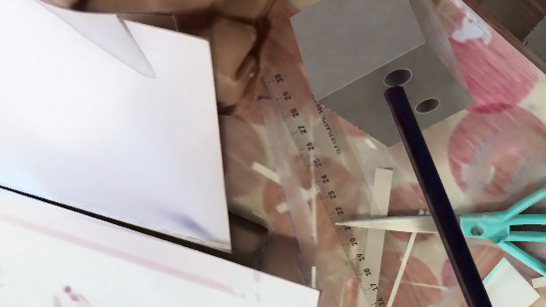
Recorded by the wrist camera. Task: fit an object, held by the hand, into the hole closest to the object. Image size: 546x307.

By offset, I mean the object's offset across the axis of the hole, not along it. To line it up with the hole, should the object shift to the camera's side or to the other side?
the other side

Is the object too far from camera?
No

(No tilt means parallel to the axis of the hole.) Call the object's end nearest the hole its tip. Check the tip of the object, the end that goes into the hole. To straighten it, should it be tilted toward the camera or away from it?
Away from it

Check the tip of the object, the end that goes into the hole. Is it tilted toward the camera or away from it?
Toward the camera

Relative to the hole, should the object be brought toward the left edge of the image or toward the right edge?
It should be brought toward the right edge.
